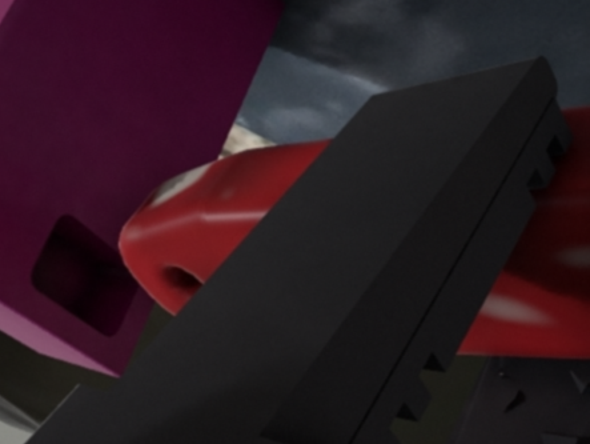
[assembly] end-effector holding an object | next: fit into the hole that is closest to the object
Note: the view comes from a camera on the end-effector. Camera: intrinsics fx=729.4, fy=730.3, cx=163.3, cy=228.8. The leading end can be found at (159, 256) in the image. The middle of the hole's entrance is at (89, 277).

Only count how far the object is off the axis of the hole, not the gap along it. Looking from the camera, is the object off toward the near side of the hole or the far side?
Near side

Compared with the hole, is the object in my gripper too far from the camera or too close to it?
It's too close to the camera.

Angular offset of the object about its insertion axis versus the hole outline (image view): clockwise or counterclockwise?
clockwise

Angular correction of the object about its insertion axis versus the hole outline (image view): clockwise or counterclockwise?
counterclockwise

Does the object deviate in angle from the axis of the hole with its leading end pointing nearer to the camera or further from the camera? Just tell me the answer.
Further

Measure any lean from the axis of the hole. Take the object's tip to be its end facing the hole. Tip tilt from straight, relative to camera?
13° away from the camera.

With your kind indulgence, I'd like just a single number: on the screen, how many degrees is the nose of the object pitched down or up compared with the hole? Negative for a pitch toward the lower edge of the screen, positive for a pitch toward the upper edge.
-6°

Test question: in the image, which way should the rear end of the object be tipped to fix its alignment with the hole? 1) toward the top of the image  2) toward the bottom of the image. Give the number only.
2
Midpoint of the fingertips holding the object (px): (529, 233)
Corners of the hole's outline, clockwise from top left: (63, 207), (144, 274), (113, 341), (25, 282)
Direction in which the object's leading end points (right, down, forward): [-0.59, 0.06, 0.80]

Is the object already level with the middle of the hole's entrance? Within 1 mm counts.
No
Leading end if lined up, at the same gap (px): (159, 290)
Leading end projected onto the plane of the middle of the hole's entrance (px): (89, 246)
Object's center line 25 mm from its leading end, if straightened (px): (297, 276)
